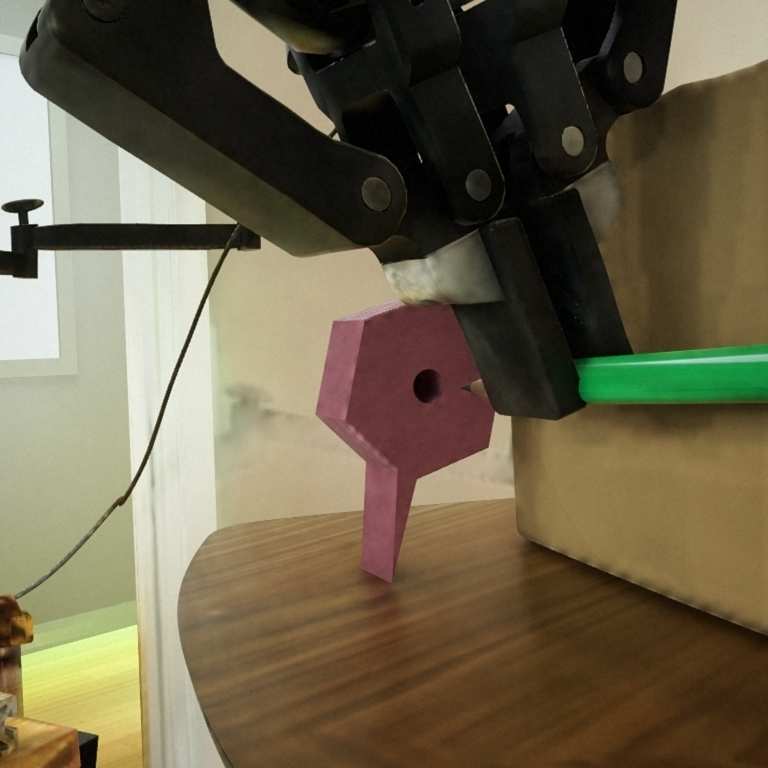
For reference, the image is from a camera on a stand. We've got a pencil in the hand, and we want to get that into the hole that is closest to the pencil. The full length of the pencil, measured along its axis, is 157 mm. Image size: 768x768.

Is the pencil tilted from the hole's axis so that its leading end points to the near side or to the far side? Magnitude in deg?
2° to the far side

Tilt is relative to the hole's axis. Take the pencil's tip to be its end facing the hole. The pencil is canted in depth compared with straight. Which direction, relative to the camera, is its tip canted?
Away from the camera

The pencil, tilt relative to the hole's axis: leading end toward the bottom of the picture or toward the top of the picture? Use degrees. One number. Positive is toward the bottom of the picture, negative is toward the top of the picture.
4

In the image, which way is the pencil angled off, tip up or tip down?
Tip down

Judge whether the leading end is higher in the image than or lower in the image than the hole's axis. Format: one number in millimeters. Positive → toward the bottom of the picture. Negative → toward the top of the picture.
0

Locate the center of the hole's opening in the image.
[428, 386]

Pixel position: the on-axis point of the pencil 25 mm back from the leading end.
[523, 385]

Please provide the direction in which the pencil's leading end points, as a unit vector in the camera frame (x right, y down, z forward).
[-0.43, 0.03, 0.90]

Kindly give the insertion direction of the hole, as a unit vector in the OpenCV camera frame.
[-0.45, -0.05, 0.89]

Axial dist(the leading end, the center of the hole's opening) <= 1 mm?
no

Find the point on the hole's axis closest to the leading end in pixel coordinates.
[462, 389]

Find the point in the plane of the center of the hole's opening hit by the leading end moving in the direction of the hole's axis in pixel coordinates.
[427, 384]
